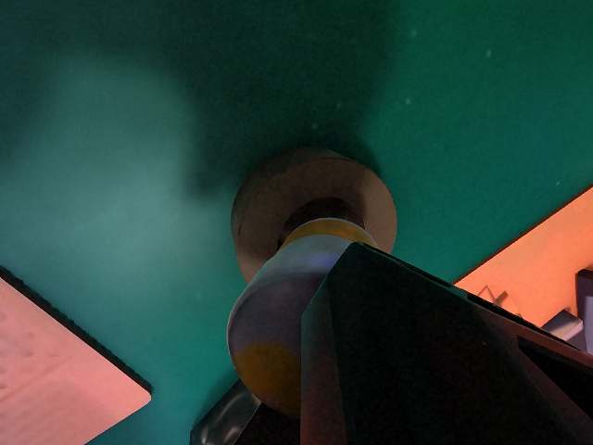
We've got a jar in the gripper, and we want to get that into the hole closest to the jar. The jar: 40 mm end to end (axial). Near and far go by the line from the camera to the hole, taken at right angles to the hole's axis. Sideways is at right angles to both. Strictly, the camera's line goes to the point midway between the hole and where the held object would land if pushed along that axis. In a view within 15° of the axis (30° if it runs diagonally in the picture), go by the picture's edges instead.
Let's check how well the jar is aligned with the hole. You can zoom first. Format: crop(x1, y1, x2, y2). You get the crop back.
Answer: crop(200, 150, 430, 380)
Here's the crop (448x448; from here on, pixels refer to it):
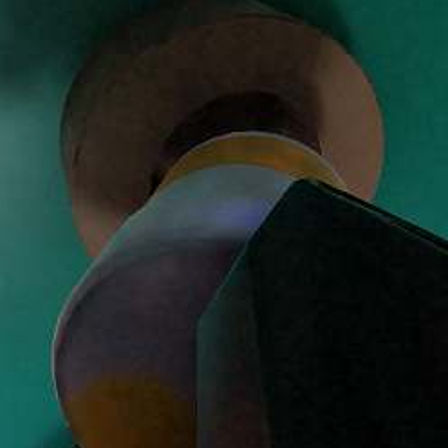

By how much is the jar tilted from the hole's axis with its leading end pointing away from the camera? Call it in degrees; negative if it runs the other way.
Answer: 21

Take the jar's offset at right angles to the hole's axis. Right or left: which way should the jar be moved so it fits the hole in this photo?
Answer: right

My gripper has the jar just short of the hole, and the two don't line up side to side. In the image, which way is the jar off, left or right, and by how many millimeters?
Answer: Left, 2.8 mm

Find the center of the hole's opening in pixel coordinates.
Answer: (238, 180)

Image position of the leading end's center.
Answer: (252, 226)

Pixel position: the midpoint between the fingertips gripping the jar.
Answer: (219, 300)

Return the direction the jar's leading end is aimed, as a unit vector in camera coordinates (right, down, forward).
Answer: [0.20, -0.30, 0.93]

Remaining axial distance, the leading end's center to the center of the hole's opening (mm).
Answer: 14.8 mm

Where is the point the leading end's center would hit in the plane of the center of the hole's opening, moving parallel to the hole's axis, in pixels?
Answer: (221, 184)
